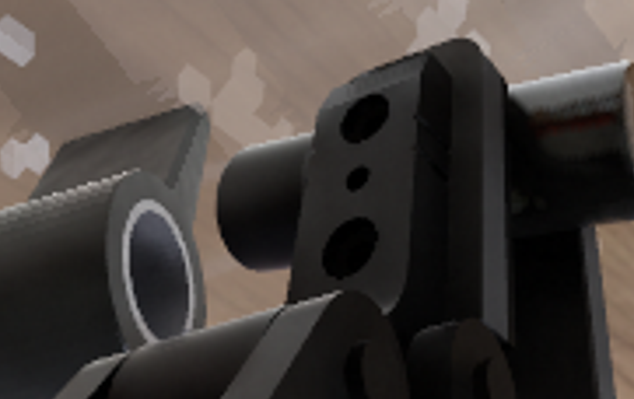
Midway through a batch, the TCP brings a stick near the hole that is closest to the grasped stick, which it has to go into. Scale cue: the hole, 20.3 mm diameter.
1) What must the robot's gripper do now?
Swing the stick's tail end 5.0 deg toward the top of the picture and 22.4 deg to the far side, pivoting on its leading end. Shift the stick 6 mm toward the bottom of the picture and 9 mm to the far side. Then guide it straight in.
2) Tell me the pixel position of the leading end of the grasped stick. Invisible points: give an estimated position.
(255, 208)
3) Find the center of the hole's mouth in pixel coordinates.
(160, 275)
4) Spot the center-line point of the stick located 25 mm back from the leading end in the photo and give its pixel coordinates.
(395, 183)
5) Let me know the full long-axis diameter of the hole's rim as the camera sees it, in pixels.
135
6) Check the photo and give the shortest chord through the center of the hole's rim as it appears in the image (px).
57
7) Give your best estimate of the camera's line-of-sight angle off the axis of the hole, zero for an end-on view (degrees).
65.4
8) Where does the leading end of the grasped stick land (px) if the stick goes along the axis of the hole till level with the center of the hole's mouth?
(128, 246)
